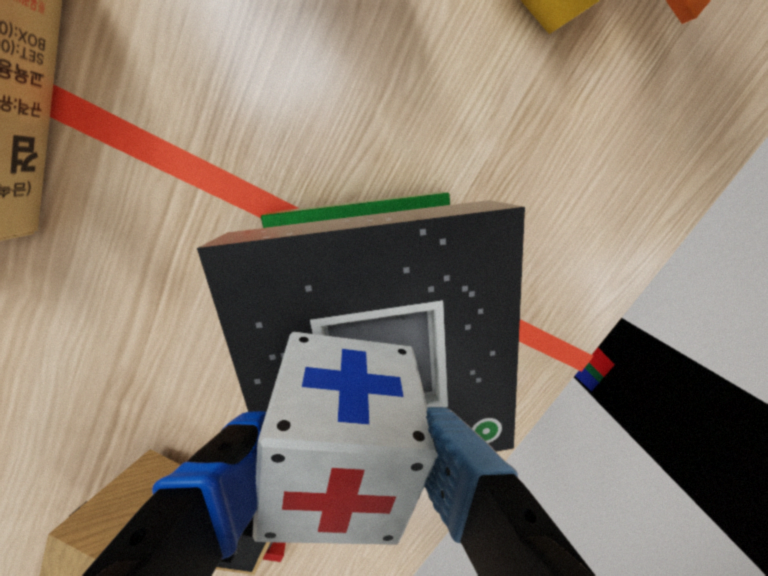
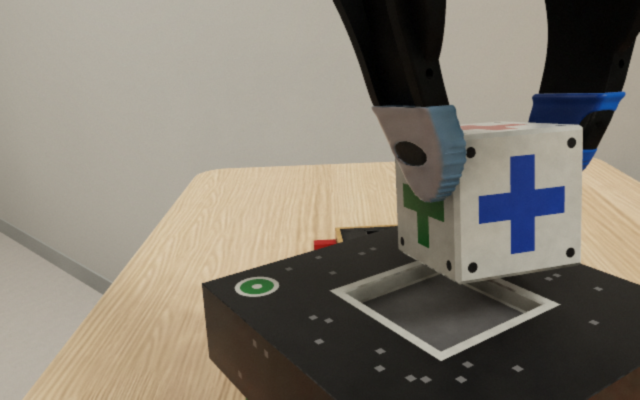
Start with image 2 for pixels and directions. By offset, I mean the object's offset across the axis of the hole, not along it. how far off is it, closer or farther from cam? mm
farther, 11.3 mm
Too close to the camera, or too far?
Too far.
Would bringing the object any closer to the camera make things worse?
No
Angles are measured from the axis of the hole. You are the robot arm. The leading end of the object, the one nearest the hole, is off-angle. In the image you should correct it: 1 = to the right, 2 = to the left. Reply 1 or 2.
2
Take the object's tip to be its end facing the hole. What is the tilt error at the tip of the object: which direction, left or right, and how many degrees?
Right, 4°
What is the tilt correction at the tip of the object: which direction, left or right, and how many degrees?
Left, 4°
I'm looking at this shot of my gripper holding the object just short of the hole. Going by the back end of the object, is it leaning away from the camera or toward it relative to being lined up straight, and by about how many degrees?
Away from the camera, 8°
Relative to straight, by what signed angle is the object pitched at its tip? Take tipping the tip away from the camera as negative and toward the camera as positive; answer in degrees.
+8°
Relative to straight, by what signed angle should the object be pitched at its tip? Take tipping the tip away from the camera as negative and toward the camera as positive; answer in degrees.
-8°
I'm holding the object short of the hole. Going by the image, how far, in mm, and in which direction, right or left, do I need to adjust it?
14.5 mm, left
